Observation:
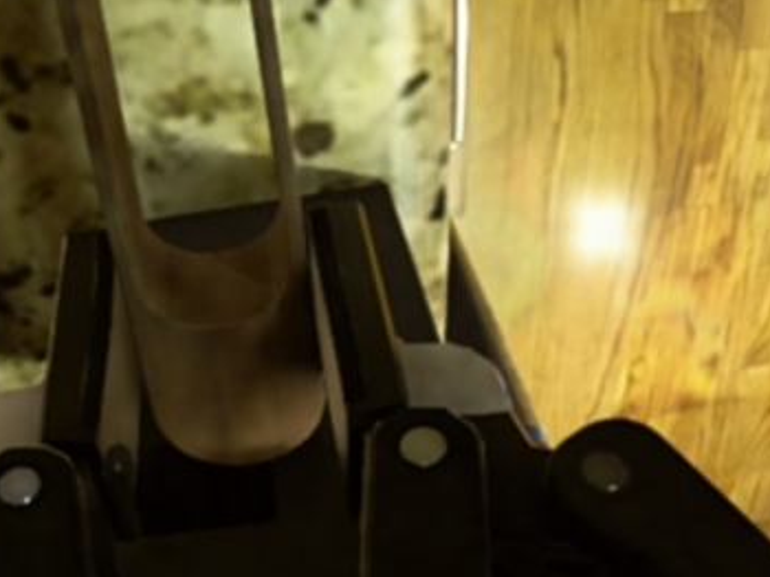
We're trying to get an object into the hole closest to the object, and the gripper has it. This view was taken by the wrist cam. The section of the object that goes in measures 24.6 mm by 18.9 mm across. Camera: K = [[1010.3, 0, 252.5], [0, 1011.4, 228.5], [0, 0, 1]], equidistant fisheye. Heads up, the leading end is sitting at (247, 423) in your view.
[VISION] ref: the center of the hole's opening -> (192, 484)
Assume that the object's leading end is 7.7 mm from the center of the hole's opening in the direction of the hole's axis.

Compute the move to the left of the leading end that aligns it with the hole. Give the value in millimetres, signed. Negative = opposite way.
11
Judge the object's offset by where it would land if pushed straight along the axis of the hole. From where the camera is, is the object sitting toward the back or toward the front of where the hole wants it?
back
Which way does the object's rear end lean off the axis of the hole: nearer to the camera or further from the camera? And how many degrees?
1° further
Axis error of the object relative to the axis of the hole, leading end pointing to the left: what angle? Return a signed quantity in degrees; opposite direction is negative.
1
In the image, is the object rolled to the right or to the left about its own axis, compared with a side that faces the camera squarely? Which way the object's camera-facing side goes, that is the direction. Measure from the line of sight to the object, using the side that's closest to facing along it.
Left
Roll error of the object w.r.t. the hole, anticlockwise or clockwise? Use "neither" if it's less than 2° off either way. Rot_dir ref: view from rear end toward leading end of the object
neither
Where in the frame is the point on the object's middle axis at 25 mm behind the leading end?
(222, 295)
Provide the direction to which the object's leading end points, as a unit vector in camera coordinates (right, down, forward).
[0.13, 0.84, 0.53]
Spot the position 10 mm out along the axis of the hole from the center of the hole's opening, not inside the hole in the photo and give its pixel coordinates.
(180, 440)
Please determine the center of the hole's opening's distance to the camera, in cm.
16.2 cm
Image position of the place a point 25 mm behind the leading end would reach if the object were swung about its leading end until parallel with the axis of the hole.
(221, 298)
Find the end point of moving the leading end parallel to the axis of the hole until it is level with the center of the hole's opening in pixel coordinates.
(254, 457)
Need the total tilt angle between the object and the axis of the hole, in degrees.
2
